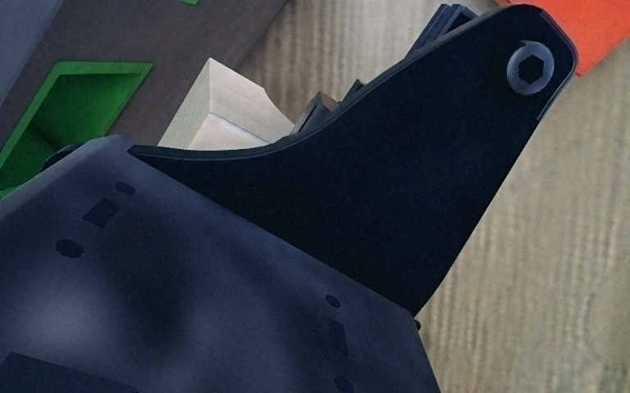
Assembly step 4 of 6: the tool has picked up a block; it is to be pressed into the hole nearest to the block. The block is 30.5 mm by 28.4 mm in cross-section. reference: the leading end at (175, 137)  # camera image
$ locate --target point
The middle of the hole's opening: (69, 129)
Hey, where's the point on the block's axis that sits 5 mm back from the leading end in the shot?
(196, 147)

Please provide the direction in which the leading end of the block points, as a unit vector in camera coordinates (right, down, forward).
[-0.80, -0.39, -0.46]

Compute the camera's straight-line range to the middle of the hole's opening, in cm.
12.5 cm

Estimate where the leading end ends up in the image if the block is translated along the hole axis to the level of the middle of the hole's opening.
(104, 75)

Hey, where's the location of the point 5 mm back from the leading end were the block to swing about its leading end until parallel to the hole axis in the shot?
(193, 152)

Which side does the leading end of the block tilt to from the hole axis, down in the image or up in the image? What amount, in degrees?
Down, 17.5 degrees

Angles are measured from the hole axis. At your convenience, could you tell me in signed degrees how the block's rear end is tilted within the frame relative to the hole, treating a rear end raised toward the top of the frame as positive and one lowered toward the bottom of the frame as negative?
+17.5°

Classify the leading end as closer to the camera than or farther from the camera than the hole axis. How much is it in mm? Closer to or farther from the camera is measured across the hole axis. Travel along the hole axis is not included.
Closer, 7 mm

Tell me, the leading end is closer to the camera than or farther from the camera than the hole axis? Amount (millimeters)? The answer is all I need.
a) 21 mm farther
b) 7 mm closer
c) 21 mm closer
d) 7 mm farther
b

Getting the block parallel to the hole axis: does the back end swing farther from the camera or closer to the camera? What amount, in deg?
Closer, 24.0 degrees

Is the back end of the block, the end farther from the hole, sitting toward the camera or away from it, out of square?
Away from it

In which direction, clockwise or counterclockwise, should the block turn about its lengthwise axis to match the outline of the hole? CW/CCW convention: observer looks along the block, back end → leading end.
Clockwise

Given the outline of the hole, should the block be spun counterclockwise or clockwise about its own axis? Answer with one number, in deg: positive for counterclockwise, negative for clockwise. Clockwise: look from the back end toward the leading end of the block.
-5.3
